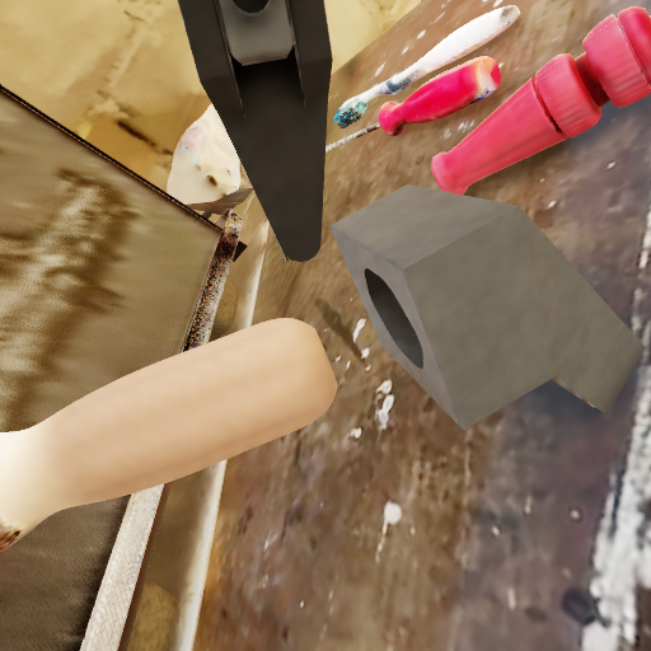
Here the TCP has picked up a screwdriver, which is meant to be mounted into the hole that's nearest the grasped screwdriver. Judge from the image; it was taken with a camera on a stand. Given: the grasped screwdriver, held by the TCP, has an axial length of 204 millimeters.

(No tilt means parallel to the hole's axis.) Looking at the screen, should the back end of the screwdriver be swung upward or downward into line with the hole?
downward
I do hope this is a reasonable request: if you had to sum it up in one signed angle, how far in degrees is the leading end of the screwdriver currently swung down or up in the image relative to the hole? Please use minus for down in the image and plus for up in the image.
-6.9°
